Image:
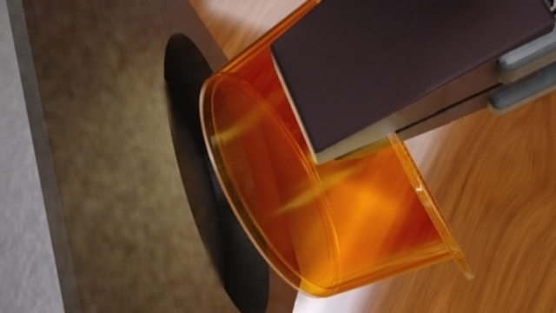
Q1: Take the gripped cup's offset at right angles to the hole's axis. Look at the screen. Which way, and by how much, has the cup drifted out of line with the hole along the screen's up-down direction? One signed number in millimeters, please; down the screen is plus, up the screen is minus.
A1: +6 mm
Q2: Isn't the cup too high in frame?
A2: No
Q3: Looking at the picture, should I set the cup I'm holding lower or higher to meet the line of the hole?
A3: higher
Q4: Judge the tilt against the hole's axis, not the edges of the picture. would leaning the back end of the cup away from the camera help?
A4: yes
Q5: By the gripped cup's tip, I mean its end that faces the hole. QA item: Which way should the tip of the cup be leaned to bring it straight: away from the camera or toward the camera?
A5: The tip should be leaned 13.3° toward the camera.
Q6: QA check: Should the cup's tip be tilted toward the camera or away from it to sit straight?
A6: The tip should be tilted 13.3° toward the camera.
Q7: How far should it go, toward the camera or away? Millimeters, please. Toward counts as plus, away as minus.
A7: +8 mm
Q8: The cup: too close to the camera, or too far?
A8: Too far
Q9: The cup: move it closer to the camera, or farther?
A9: Closer
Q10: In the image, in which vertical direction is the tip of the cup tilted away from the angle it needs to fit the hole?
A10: Down
